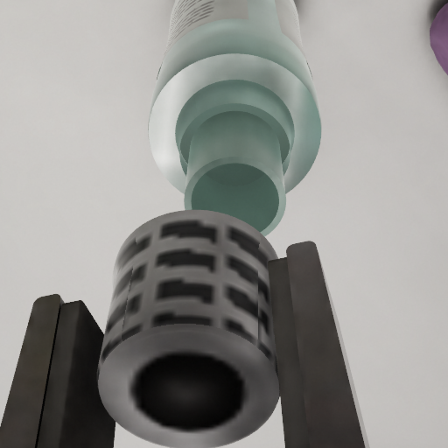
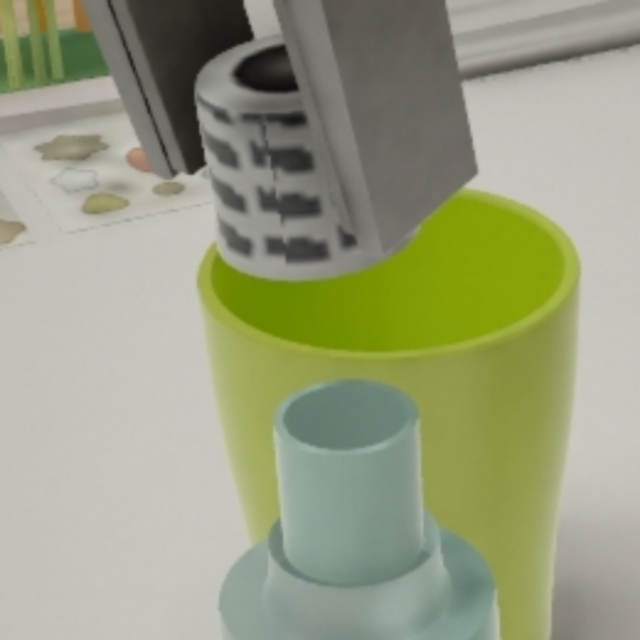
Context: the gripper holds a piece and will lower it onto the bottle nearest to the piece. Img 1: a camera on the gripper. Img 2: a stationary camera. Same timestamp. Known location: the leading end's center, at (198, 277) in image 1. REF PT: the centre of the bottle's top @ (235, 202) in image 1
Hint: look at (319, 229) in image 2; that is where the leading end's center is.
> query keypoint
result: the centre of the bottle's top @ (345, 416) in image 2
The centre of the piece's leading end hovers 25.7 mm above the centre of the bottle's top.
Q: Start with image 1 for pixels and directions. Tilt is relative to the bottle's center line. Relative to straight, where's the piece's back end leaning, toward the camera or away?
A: It's leaning away from the camera.

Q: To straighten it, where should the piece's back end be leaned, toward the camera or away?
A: It should be leaned toward the camera.

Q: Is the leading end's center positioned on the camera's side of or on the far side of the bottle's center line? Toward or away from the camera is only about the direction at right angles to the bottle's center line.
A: Camera's side

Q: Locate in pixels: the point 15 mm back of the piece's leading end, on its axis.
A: (192, 347)

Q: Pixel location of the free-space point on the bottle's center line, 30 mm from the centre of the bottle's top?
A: (235, 300)

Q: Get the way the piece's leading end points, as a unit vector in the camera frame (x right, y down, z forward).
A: [0.02, -0.49, 0.87]

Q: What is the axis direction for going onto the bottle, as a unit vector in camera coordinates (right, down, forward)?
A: [0.00, -0.41, 0.91]

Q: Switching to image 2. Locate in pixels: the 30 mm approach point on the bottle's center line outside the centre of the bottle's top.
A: (333, 218)

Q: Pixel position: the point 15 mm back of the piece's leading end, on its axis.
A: (302, 126)

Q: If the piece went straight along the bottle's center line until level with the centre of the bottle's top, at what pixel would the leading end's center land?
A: (330, 394)

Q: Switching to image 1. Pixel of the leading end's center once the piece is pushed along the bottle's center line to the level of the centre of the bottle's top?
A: (203, 196)

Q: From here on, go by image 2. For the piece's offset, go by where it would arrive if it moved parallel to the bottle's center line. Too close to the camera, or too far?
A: Too far.

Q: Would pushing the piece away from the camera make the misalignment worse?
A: Yes
